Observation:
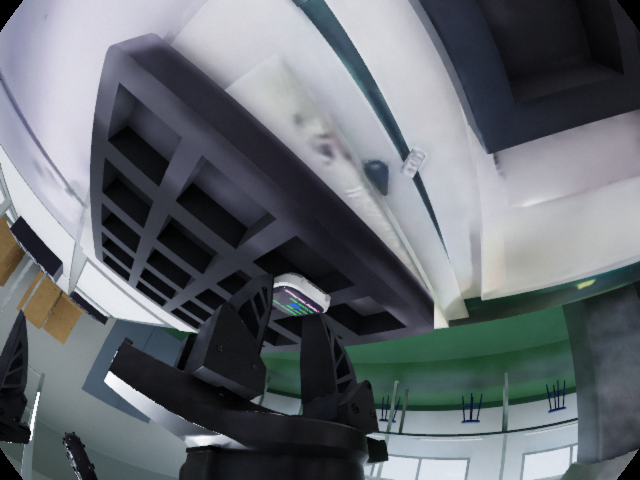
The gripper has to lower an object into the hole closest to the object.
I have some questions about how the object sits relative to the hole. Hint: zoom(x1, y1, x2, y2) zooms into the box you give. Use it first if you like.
zoom(200, 160, 370, 330)
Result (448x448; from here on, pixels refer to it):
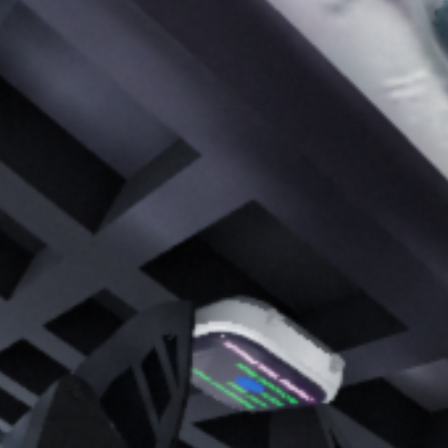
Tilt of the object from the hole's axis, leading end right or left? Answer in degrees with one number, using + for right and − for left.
2
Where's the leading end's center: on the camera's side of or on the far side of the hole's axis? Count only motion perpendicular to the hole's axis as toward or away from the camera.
Camera's side
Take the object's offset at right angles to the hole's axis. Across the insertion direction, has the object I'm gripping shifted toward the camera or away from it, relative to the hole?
It has shifted toward the camera.
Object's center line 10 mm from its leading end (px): (239, 371)
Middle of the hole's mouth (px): (268, 298)
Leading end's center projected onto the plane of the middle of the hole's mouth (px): (269, 291)
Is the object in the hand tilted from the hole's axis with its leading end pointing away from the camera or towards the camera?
Towards
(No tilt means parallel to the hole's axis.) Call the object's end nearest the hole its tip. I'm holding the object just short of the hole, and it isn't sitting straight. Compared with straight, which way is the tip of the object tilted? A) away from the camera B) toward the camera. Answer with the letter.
B
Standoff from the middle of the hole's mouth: 14.8 mm
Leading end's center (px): (253, 337)
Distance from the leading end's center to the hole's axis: 3.5 mm
